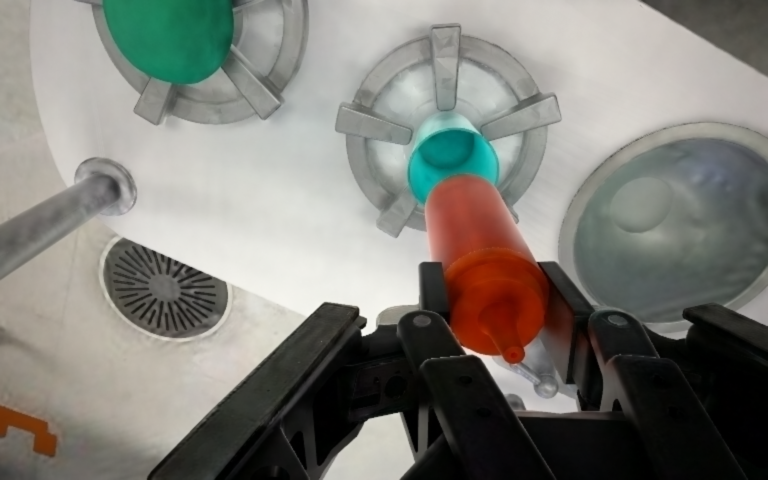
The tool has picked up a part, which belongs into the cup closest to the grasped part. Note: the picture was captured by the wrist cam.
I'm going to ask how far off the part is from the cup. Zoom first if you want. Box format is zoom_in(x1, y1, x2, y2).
zoom_in(290, 70, 690, 470)
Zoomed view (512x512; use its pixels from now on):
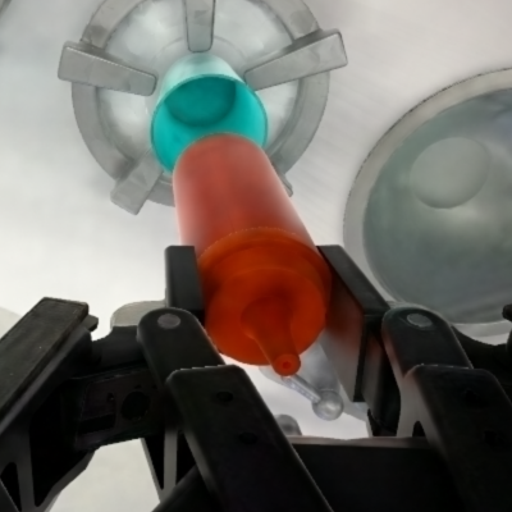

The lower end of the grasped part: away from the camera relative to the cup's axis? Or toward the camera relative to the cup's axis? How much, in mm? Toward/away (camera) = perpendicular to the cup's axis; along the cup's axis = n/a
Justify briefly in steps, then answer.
Leading end at (221, 177), cup at (208, 132)
Gap along the axis ≈ 41.6 mm
Pushed straight in, it lands at (212, 140)
Its miss has a component of 8.2 px away from the camera
Scale that way ≈ 2.3 px/mm
Offset = 8.2 / 2.3 = 3.6 mm
=> Away, 3.6 mm

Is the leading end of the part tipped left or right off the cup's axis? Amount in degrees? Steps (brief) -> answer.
Leading end at (221, 177)
50 mm back along its center line: (235, 246)
If it were straight, that would be at (236, 241)
The difference has a component of 2.7 px left
At about 3.52 px/mm, that's 2.7 / 3.52 = 0.8 mm
Its back end leans asin(0.8 / 50) = 1° that way, so its leading end points right
=> Right, 1 degree

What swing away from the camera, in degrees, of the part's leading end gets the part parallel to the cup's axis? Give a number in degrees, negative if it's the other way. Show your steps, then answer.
If it were straight, the part would be seen about 22° from end-on
It's seen about 24° from end-on
Its back end leans 24 - 22 = 2° away from the camera, so its leading end points toward the camera
=> 2
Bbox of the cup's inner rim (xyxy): [153, 77, 264, 183]
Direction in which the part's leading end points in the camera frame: [0.06, -0.45, 0.89]
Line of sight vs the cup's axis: 18 degrees
